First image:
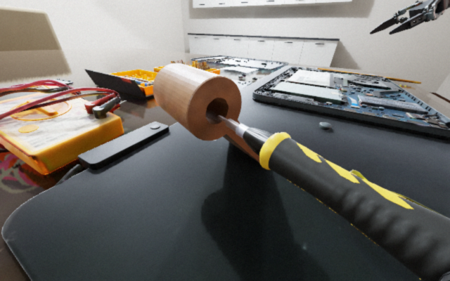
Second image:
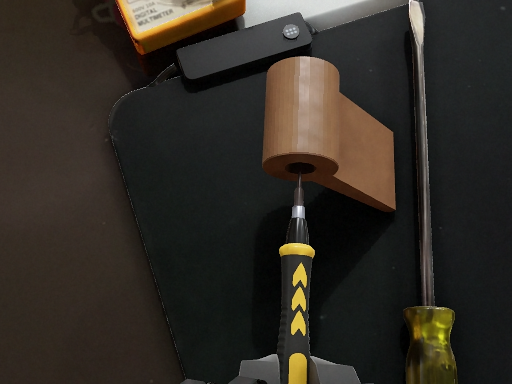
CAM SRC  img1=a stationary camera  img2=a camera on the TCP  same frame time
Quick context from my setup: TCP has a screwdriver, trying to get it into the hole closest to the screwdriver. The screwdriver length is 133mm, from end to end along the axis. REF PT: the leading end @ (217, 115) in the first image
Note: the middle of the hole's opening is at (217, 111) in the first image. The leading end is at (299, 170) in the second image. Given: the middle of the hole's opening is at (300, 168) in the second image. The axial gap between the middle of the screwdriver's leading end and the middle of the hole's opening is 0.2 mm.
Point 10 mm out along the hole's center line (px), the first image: (230, 118)
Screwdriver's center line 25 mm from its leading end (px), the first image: (253, 137)
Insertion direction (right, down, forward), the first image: [-0.62, -0.44, 0.66]
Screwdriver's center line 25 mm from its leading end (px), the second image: (297, 226)
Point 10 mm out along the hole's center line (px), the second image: (299, 190)
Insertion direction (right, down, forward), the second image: [0.05, -0.94, 0.32]
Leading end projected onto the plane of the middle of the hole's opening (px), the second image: (299, 170)
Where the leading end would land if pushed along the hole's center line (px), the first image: (217, 115)
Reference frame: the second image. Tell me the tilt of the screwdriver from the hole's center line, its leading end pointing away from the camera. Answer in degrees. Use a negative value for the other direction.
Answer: -1
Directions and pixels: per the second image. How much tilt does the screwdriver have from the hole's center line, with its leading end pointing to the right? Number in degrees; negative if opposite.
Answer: 0
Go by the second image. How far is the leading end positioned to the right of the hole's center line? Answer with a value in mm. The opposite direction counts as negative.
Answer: -0.2
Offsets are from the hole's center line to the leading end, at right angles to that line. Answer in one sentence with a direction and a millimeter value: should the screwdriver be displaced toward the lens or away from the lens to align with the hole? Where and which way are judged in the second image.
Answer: It should be displaced 2.2 mm toward the lens.
